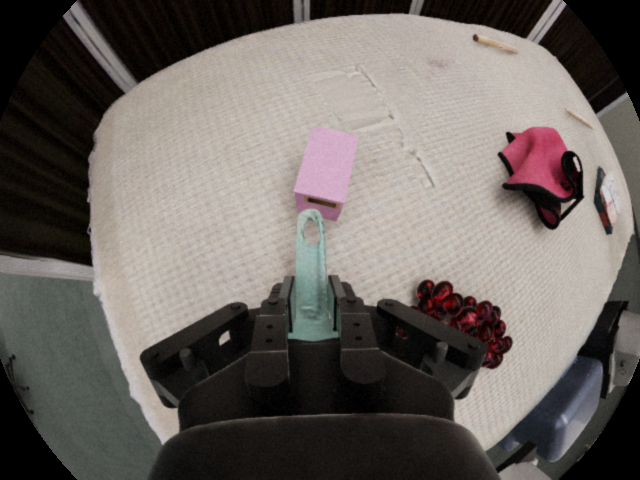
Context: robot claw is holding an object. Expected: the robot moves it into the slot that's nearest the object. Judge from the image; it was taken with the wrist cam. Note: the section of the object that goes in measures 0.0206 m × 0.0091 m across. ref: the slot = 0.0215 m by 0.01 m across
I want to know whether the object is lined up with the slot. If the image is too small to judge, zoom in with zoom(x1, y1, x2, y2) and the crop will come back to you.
zoom(230, 170, 370, 310)
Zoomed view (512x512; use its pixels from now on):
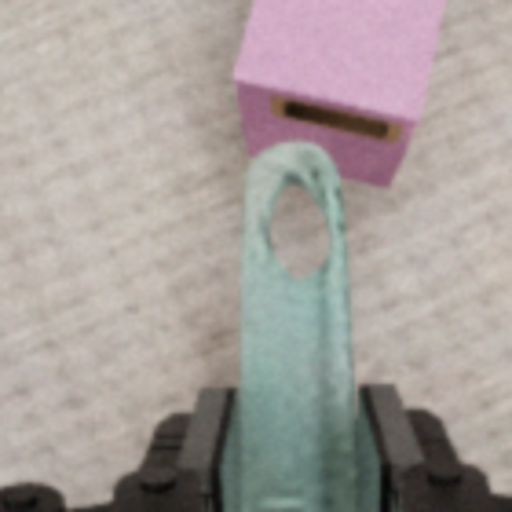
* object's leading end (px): (293, 145)
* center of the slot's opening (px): (335, 119)
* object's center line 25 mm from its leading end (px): (296, 272)
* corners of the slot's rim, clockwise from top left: (282, 99), (389, 123), (384, 138), (283, 115)
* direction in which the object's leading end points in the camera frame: [-0.03, -0.99, 0.15]
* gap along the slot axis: 8.3 mm
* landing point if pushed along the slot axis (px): (302, 106)
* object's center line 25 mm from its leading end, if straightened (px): (262, 269)
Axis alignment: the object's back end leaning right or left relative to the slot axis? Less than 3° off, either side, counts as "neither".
right
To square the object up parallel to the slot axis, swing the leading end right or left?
right
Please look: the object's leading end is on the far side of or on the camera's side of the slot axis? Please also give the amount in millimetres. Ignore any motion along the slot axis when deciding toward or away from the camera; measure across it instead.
Can't tell exactly from this view: somewhere between 12.0 mm to the camera's side and 2.0 mm to the camera's side. I'd look again from closer, or from another side.
